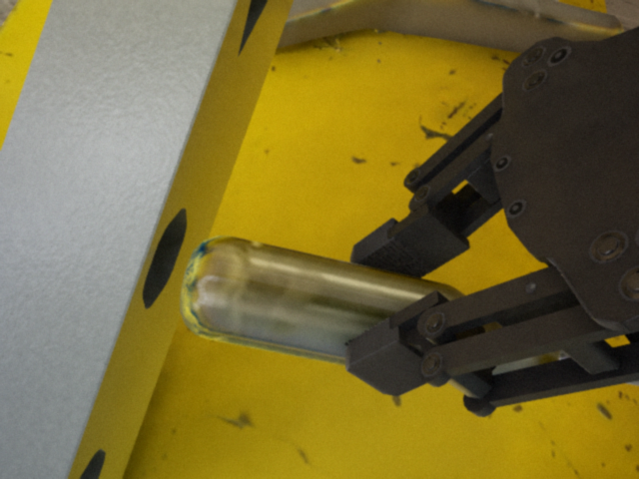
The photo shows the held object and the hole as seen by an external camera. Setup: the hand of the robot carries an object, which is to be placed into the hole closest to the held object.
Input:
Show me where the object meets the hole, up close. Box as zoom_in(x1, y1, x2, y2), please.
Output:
zoom_in(40, 140, 360, 460)
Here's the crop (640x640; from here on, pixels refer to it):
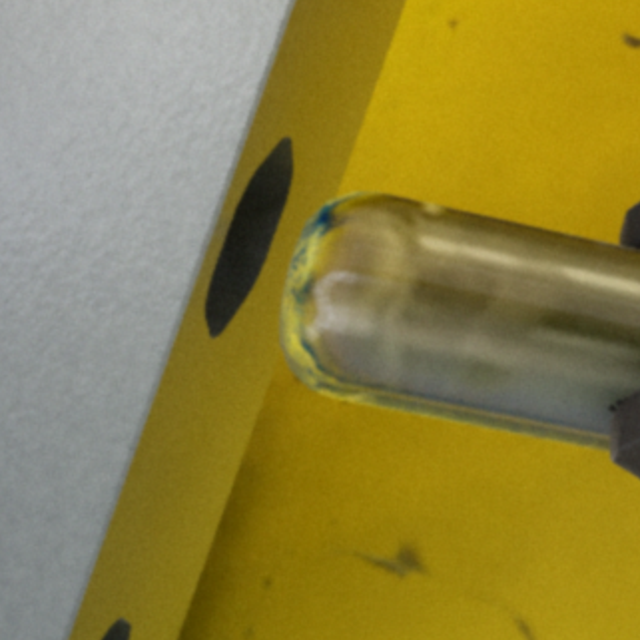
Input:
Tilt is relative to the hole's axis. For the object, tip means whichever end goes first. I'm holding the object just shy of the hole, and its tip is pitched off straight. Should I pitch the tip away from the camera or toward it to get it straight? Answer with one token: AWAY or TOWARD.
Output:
AWAY
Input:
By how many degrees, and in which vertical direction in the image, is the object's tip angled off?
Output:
8° down
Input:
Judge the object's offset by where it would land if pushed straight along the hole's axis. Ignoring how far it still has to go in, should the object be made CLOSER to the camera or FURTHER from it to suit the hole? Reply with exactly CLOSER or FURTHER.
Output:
FURTHER
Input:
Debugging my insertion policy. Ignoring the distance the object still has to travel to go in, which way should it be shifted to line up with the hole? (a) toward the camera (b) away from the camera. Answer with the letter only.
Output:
b
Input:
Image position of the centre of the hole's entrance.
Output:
[251, 237]
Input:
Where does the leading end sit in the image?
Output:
[288, 279]
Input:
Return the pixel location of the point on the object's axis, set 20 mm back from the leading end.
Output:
[436, 310]
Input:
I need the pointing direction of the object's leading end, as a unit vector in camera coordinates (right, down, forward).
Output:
[-0.97, -0.22, -0.13]
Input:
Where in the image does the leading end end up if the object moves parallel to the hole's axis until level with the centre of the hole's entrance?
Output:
[233, 259]
